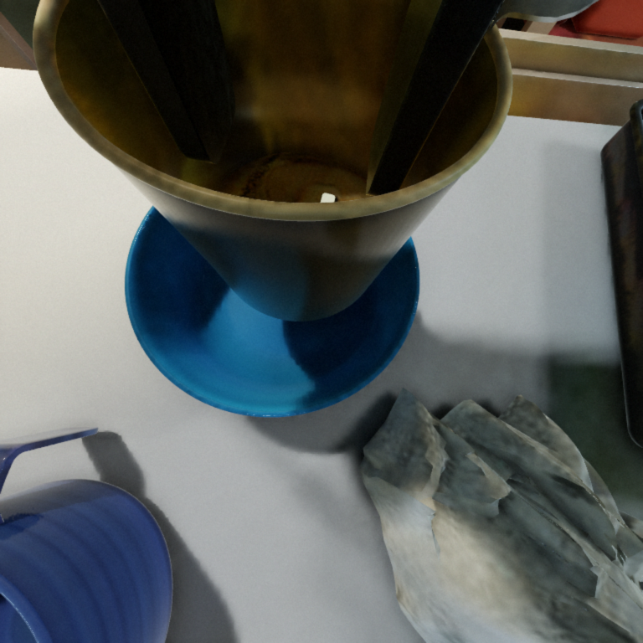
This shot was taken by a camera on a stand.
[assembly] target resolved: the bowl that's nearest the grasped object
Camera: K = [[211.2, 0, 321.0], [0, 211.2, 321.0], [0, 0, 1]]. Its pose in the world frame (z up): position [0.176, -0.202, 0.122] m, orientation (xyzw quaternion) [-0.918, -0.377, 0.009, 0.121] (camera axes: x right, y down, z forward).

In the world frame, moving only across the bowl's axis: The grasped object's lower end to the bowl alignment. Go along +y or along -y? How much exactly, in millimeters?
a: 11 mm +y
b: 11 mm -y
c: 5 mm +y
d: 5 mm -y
b
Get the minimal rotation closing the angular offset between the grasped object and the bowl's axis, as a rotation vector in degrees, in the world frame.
[1, 1, 0]
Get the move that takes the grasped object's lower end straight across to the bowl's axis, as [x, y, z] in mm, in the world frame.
[-0.9, -10.6, 0.0]
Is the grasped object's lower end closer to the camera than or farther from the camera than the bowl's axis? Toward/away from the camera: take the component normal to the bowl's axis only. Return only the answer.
farther
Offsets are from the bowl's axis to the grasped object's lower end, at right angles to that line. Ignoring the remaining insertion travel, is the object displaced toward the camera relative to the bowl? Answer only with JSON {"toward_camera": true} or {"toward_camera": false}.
{"toward_camera": false}
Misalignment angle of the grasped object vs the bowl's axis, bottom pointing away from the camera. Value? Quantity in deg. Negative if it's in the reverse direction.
-2
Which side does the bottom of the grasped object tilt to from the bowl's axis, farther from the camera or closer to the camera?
closer
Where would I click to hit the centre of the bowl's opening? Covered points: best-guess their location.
(280, 261)
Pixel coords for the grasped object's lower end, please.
(300, 244)
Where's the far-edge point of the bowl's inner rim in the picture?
(268, 151)
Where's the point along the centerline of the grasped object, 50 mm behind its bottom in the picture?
(296, 74)
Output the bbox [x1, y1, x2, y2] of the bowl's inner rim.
[130, 152, 415, 410]
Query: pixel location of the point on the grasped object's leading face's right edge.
(377, 238)
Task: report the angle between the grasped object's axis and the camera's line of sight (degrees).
35°
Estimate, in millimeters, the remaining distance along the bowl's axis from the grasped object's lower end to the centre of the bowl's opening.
2 mm
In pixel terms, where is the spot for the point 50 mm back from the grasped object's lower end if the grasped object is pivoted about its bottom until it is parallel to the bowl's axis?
(294, 79)
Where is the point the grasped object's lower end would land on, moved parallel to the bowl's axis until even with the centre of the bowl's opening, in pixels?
(300, 247)
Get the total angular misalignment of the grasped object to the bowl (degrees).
2°
